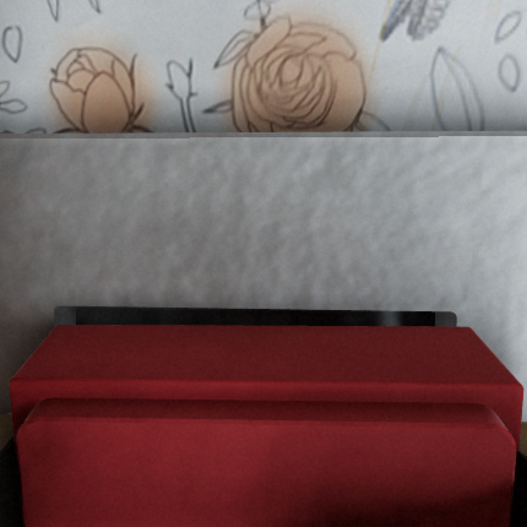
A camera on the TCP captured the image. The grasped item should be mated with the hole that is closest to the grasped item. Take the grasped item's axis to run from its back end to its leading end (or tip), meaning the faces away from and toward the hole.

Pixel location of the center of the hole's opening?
(250, 409)

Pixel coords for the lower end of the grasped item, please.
(259, 420)

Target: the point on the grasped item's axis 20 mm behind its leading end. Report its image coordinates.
(260, 501)

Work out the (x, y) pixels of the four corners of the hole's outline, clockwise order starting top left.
(54, 305), (456, 311), (454, 518), (54, 502)

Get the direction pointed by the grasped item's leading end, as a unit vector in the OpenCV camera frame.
[0.07, -0.19, 0.98]

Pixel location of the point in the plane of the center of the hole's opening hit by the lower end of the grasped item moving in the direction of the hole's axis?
(259, 414)

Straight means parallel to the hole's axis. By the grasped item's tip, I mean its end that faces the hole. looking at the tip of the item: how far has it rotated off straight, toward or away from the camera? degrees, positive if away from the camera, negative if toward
-9.8°

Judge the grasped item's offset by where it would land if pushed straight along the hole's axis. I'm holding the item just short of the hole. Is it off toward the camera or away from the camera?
It's off away from the camera.

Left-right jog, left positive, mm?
1.5 mm

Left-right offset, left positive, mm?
-1.5 mm

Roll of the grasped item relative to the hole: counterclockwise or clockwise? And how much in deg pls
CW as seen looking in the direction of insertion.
Counterclockwise, 0.6°

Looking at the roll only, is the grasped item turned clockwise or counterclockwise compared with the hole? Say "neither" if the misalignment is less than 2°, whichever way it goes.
neither

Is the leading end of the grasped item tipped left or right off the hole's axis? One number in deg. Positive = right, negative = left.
-0.7
